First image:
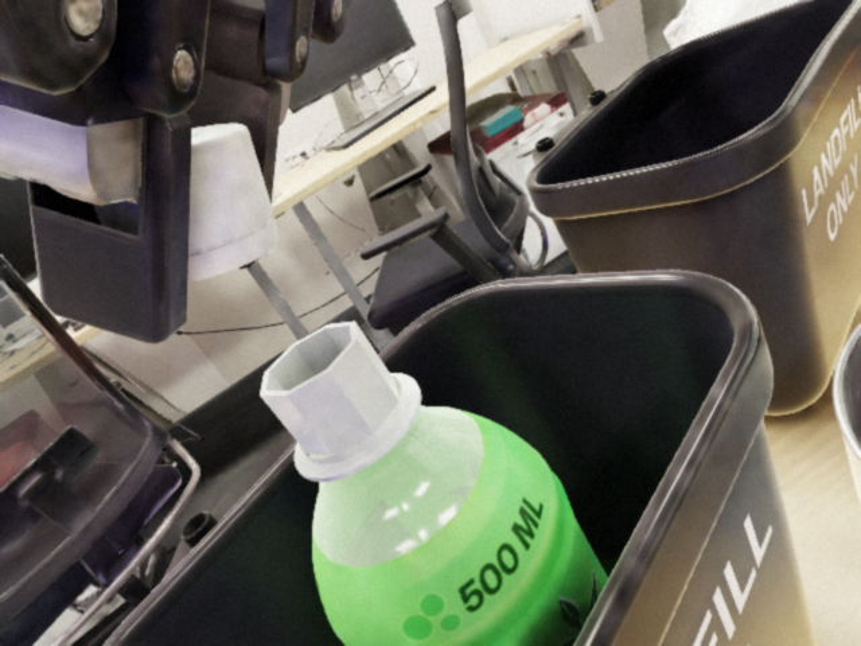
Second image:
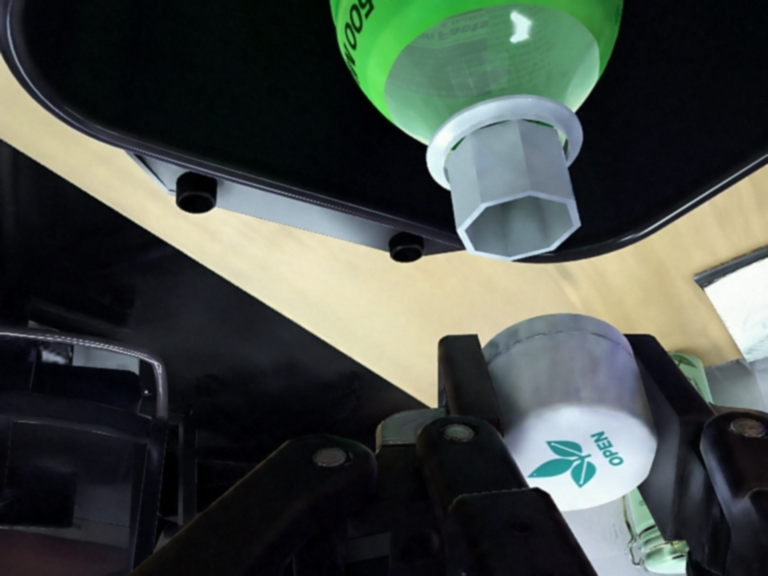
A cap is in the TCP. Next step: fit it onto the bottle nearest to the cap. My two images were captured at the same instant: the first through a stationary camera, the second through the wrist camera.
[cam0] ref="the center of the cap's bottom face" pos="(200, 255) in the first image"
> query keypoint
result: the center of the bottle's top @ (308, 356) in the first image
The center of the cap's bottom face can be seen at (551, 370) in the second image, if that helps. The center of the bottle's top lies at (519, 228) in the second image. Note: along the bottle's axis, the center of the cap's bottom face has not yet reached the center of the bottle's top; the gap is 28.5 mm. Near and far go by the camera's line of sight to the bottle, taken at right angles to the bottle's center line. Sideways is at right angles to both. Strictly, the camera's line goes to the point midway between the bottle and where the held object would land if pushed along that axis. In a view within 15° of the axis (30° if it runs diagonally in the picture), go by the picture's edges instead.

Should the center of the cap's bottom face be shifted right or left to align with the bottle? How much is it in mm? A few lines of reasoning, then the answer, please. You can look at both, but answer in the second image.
Leading end at (551, 370), bottle at (519, 228)
Gap along the axis ≈ 28.5 mm
Pushed straight on, it lands at (525, 240)
Its miss has a component of 4.4 px right
Scale that way ≈ 5.15 px/mm
Offset = 4.4 / 5.15 = 0.9 mm
Final answer: Left, 0.9 mm

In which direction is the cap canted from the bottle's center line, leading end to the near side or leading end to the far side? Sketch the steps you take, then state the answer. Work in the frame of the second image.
If it were straight, the cap would be seen about 67° from end-on
It's seen about 48° from end-on
Its tail end leans 67 - 48 = 19° to the near side, so its leading end points to the far side
Final answer: Far side

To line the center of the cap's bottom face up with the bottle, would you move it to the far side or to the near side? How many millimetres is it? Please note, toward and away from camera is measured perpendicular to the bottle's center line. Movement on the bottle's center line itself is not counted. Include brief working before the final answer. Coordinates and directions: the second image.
The second image: leading end at (551, 370), bottle at (519, 228)
The first image: leading end at (200, 255), bottle at (308, 356)
Let g be the gap along the axis, d the offset away from the second image's camera, and s the offset to the right in the second image
s ≈ 0.9 mm
In the second image it looks 26.7 mm out along the axis: 0.85 g + 0.53 d = 26.7
In the first image it looks -4.9 mm across the axis (right is positive): -0.93 d - 0.38 s = -4.9
Solving: g = 28.4 mm, d = 4.9 mm
Final answer: Near side, 4.9 mm

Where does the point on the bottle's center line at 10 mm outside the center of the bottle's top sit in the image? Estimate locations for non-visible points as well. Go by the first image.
(280, 319)

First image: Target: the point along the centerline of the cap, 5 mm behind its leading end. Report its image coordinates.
(191, 230)

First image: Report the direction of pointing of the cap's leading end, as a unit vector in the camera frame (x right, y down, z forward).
[0.15, 0.88, 0.46]

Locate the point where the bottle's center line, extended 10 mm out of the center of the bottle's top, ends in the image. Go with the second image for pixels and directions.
(527, 272)

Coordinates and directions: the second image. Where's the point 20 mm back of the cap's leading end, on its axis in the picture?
(569, 458)

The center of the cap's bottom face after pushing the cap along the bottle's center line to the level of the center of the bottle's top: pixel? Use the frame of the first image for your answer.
(287, 369)
